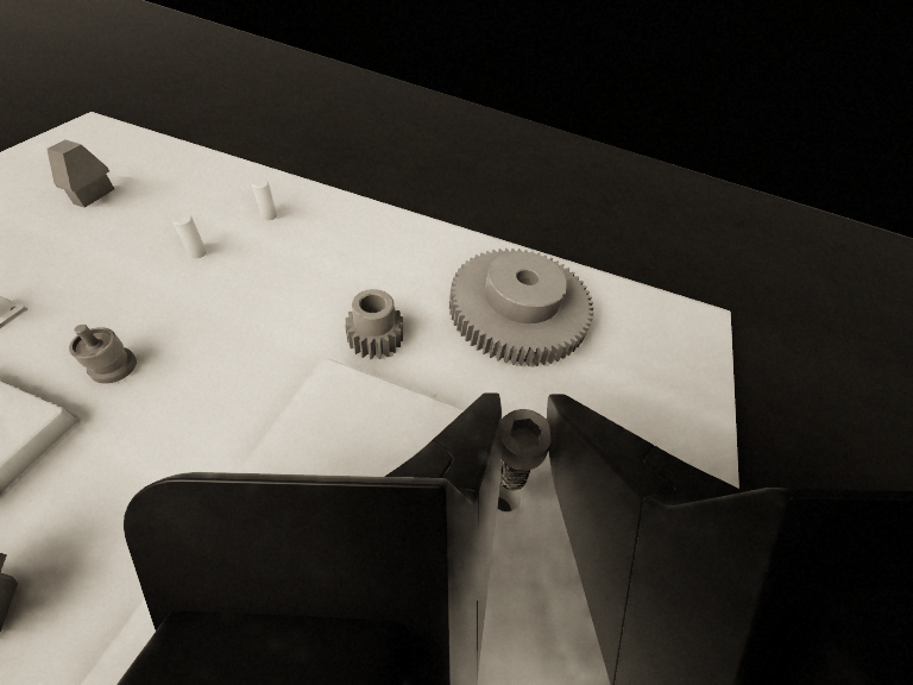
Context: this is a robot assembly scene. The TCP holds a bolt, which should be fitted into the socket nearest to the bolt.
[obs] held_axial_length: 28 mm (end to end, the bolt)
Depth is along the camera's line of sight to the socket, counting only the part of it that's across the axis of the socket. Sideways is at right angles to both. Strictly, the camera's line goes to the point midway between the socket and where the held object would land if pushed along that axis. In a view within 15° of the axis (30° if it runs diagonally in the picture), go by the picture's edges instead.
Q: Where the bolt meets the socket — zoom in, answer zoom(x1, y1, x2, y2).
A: zoom(440, 400, 560, 520)
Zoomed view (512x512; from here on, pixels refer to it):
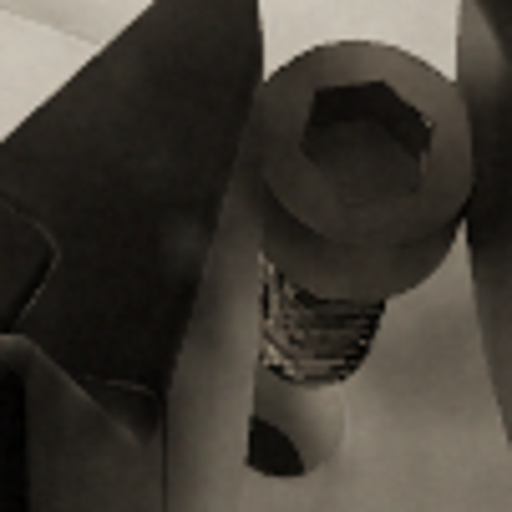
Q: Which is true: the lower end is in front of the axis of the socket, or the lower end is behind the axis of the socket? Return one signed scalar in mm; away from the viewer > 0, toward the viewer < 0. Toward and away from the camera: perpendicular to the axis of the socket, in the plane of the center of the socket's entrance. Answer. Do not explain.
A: +2.3
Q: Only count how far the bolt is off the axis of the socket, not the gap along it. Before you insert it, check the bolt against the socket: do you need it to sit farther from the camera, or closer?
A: Closer
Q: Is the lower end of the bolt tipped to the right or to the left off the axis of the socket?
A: Right
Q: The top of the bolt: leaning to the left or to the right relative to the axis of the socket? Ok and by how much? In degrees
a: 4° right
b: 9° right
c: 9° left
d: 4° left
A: d
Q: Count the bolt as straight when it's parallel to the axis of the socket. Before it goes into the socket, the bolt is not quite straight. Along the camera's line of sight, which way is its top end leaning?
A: Toward the camera
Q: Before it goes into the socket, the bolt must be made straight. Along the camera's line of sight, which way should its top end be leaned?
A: Away from the camera
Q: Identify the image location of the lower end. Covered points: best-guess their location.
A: (310, 327)
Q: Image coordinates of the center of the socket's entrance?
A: (280, 409)
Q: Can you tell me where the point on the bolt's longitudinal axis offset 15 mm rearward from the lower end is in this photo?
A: (337, 236)
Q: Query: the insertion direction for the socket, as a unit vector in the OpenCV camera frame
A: [-0.10, 0.63, 0.77]
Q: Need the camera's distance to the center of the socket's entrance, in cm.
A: 14.0 cm
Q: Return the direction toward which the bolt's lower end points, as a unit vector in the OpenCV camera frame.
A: [-0.01, 0.61, 0.79]
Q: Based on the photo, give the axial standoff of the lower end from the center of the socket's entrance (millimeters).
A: 8.9 mm
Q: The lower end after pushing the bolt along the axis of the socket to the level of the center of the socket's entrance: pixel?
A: (285, 376)
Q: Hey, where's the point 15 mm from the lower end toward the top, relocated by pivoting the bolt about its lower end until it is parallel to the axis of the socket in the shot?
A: (358, 231)
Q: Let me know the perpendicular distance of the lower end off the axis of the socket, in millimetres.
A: 2.4 mm
